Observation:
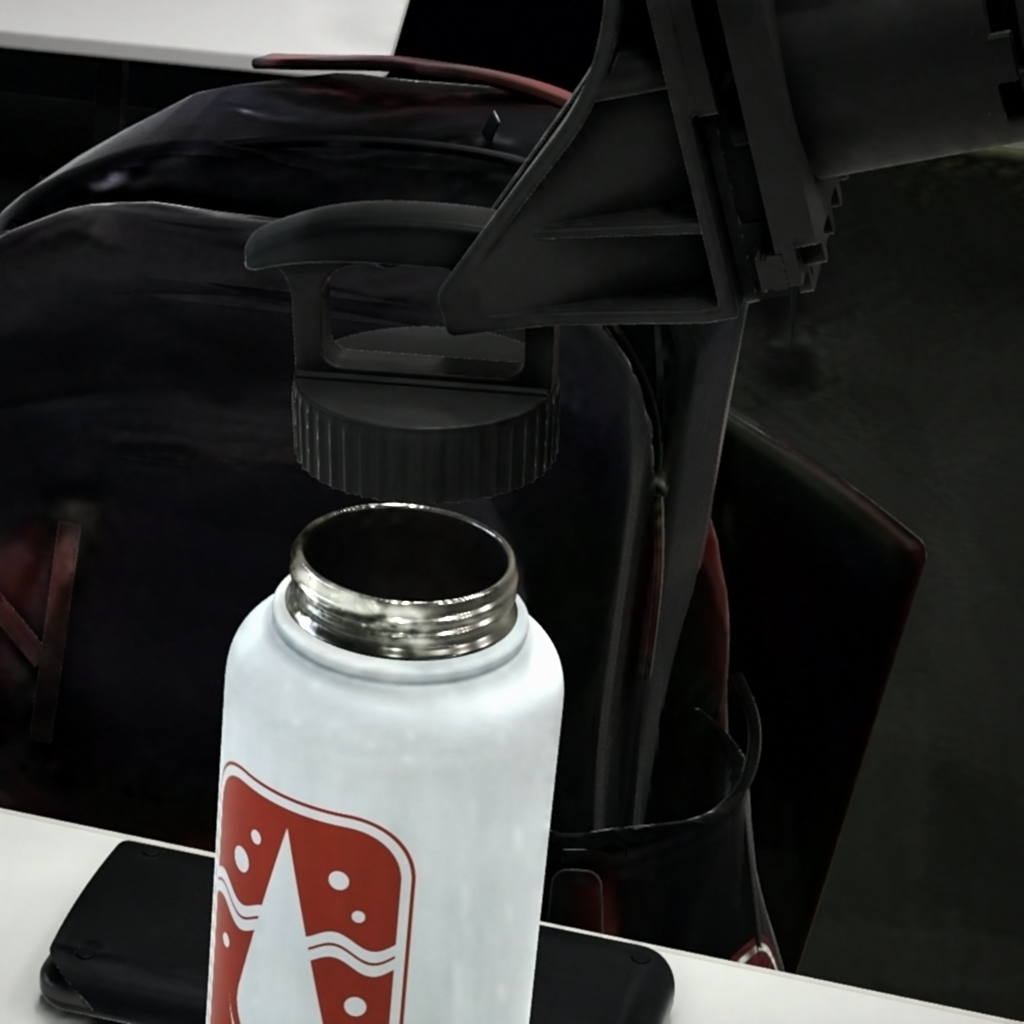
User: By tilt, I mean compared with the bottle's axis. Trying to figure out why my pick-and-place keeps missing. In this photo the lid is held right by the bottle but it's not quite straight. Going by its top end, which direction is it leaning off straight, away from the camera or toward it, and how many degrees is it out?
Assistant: Away from the camera, 2°

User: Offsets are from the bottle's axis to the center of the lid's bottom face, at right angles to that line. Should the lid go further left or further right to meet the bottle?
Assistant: left

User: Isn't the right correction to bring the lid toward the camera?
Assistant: Yes

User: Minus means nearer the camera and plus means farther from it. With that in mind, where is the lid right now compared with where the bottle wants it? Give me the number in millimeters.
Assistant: +2.7 mm

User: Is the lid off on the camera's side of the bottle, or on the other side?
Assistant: the other side

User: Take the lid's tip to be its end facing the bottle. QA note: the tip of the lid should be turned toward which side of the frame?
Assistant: Left

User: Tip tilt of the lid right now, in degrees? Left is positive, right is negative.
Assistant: -4°
